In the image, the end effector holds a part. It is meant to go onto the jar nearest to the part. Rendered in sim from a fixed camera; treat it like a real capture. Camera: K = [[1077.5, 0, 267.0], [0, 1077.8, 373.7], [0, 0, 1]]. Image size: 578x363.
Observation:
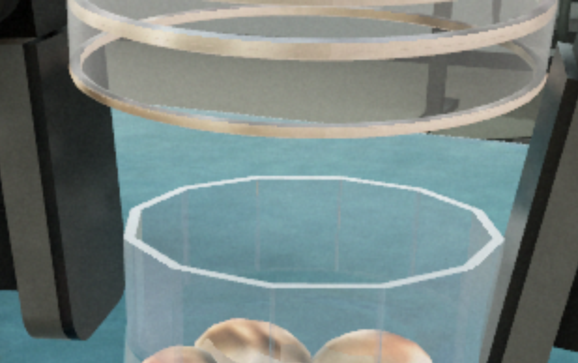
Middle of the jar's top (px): [311, 223]
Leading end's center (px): [306, 65]
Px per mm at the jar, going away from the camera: 2.3
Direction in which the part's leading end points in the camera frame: [-0.01, 0.86, 0.51]
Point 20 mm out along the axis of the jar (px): [316, 65]
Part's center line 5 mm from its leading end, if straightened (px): [307, 21]
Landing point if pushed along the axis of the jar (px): [301, 234]
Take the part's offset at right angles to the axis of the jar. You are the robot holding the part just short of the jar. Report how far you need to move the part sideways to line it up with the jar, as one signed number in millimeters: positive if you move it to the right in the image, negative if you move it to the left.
+1.2 mm
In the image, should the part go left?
No
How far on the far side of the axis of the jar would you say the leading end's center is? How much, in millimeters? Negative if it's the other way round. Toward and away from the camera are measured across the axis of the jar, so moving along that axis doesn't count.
-4.7
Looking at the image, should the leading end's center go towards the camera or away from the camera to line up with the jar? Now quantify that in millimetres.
4.7 mm away
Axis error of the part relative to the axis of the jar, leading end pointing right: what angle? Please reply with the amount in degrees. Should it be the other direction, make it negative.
0.3
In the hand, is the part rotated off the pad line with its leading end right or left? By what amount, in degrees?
1.0 degrees right
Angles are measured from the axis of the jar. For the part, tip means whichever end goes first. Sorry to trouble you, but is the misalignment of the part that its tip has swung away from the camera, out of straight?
Yes
